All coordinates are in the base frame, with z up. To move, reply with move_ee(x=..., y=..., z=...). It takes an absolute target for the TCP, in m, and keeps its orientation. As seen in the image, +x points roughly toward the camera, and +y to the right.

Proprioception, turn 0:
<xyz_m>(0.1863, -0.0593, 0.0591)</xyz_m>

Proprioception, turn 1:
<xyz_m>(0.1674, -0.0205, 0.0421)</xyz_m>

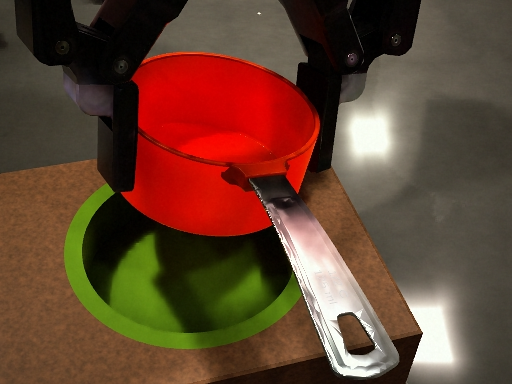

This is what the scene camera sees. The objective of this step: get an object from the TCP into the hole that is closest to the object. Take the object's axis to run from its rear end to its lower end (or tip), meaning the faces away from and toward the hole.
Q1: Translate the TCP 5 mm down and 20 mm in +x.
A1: move_ee(x=0.1874, y=-0.0205, z=0.0371)
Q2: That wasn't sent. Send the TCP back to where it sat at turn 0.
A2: move_ee(x=0.1863, y=-0.0593, z=0.0591)
